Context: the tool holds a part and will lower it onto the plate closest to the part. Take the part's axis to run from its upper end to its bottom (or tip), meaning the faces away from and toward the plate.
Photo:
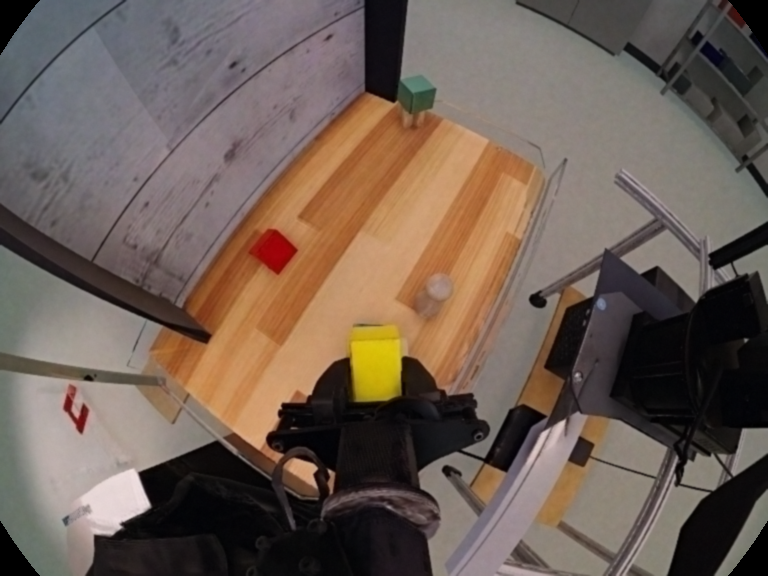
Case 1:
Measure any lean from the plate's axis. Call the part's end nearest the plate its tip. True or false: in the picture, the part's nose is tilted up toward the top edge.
True
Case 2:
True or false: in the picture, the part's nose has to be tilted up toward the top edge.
False
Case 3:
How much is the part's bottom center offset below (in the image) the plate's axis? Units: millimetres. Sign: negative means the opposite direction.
0.3
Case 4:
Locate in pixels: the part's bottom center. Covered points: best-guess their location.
(377, 370)
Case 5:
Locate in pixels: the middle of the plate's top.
(378, 370)
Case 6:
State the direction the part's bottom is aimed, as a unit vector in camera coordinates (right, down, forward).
[-0.02, -0.13, 0.99]
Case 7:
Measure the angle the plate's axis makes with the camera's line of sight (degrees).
1 degree
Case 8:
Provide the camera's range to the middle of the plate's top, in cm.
21.5 cm
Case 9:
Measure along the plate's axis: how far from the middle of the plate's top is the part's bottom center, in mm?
Hard to tell from nearly end-on: probably 0 to 22 mm. A look from the side would help.
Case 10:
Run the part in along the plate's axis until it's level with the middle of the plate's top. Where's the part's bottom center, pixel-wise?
(377, 371)
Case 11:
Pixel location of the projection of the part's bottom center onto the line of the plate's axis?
(378, 370)
